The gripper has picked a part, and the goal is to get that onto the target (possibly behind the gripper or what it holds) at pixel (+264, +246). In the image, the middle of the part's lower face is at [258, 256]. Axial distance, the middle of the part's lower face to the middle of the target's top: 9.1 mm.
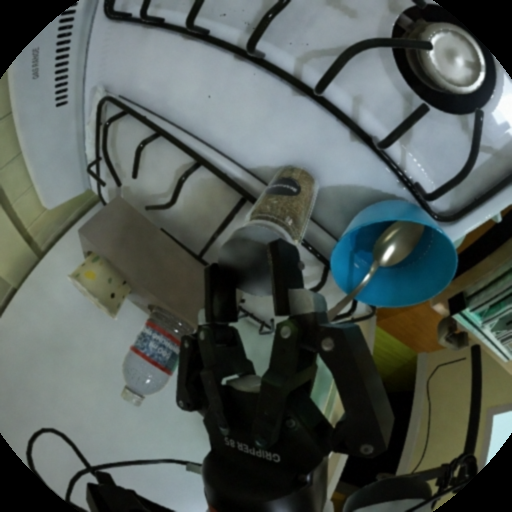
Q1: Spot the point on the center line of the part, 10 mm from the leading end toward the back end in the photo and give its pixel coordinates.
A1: [253, 266]

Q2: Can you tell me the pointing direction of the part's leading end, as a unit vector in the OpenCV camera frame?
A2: [0.32, -0.60, 0.73]

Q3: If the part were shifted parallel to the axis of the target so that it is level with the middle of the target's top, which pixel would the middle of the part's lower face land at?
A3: [263, 246]

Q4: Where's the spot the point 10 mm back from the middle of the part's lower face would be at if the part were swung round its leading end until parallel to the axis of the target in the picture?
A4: [252, 268]

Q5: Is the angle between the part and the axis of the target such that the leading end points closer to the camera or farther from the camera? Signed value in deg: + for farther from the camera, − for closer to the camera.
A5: +10

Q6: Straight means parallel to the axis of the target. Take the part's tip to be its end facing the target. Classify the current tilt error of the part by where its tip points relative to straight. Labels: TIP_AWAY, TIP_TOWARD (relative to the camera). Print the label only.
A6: TIP_AWAY
